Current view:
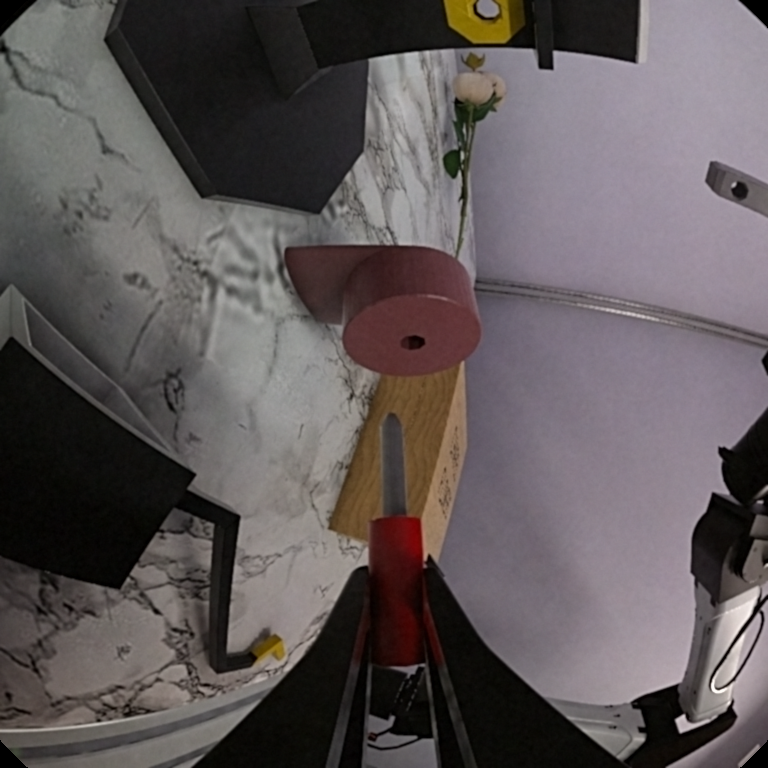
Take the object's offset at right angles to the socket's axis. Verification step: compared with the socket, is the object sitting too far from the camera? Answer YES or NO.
NO
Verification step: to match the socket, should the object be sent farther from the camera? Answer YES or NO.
YES
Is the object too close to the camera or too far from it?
Too close
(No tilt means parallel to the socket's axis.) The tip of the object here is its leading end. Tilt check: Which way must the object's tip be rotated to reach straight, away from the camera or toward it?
The tip must be rotated 6° toward the camera.
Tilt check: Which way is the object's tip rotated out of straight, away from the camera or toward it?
The tip is rotated 6° away from the camera.
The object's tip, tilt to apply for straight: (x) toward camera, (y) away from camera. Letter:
x
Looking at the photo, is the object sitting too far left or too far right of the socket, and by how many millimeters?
Too far left, 9 mm
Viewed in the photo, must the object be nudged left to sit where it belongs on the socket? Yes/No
No
